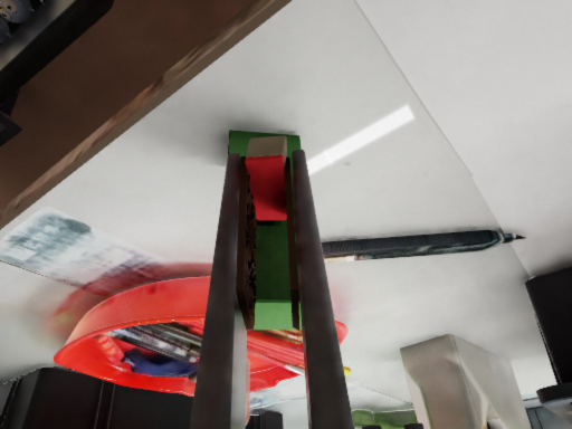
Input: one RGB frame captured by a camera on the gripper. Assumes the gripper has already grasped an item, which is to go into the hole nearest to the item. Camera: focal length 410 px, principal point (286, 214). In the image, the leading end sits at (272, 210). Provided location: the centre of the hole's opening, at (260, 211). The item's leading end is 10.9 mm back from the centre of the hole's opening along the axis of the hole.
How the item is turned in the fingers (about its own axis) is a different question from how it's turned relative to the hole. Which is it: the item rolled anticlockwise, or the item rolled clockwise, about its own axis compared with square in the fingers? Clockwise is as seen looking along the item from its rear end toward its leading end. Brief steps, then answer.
Across its leading end, its midline runs from (258, 210) to (287, 211)
Square in the fingers, that would run from (258, 211) to (287, 209)
So it's rolled about 8° clockwise
Answer: Clockwise

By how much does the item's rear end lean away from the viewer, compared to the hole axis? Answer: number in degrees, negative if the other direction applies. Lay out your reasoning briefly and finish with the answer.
Leading end at (272, 210)
30 mm back along its center line: (265, 155)
If it were straight, that would be at (285, 153)
The difference has a component of 4.1 px toward the viewer
At about 2.27 px/mm, that's 4.1 / 2.27 = 1.8 mm
Its rear end leans asin(1.8 / 30) = 3° that way, so its leading end points away from the viewer
Answer: -3

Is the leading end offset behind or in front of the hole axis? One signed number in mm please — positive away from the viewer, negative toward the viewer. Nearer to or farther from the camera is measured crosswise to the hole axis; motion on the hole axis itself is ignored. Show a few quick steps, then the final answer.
Leading end at (272, 210), hole at (260, 211)
Gap along the axis ≈ 10.9 mm
Pushed straight in, it lands at (269, 227)
Its miss has a component of 14.3 px toward the viewer
Scale that way ≈ 2.03 px/mm
Offset = 14.3 / 2.03 = 7.0 mm
Answer: -7.0

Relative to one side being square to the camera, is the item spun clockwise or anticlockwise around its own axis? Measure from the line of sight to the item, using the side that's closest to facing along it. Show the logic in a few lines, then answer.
Across its leading end, its midline runs from (258, 210) to (287, 211)
Square to the camera, that would run from (258, 212) to (287, 208)
So it's rolled about 13° clockwise
Answer: Clockwise

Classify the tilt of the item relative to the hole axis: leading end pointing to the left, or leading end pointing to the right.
Right

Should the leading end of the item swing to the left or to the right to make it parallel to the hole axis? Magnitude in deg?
11° left

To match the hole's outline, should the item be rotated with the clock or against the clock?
against

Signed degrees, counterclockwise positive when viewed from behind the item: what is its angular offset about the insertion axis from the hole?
-9
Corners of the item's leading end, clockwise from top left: (259, 200), (288, 201), (286, 222), (256, 220)
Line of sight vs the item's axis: 36°
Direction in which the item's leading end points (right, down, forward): [0.05, 0.57, 0.82]
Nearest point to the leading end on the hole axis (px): (263, 194)
